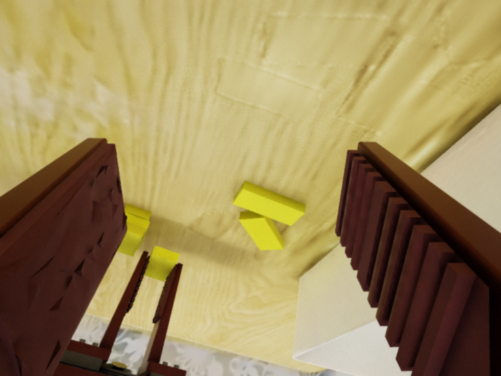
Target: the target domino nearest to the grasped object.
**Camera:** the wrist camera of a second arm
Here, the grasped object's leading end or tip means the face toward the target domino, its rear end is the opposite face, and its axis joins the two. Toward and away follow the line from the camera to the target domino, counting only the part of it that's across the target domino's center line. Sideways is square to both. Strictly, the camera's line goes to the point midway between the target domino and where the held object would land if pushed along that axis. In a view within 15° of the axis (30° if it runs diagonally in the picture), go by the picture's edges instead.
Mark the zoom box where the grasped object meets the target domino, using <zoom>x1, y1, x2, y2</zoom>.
<zoom>60, 170, 230, 340</zoom>
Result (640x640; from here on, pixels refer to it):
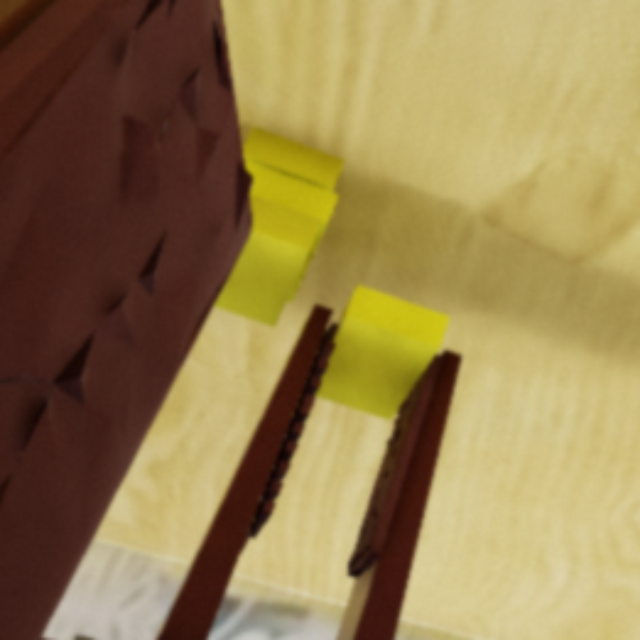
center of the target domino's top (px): (245, 275)
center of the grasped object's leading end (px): (380, 341)
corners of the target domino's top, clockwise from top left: (211, 214), (311, 250), (275, 328), (186, 298)
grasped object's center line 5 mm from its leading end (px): (373, 361)
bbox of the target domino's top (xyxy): [186, 214, 311, 328]
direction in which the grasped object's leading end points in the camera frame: [0.16, -0.76, 0.63]
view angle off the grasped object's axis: 66°
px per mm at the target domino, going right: 4.8

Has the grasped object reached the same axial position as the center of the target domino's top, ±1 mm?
no
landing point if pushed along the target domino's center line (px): (386, 325)
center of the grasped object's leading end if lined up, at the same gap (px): (238, 291)

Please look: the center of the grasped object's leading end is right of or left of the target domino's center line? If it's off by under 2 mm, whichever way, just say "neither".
right

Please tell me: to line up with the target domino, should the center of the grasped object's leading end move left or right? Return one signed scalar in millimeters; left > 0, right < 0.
+31.6

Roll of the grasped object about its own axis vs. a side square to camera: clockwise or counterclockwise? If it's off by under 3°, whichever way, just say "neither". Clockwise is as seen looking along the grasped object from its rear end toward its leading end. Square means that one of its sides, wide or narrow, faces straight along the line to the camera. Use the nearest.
clockwise

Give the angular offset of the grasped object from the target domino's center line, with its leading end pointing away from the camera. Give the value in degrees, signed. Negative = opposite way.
+2

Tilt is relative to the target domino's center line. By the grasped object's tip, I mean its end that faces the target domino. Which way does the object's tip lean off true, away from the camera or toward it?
Away
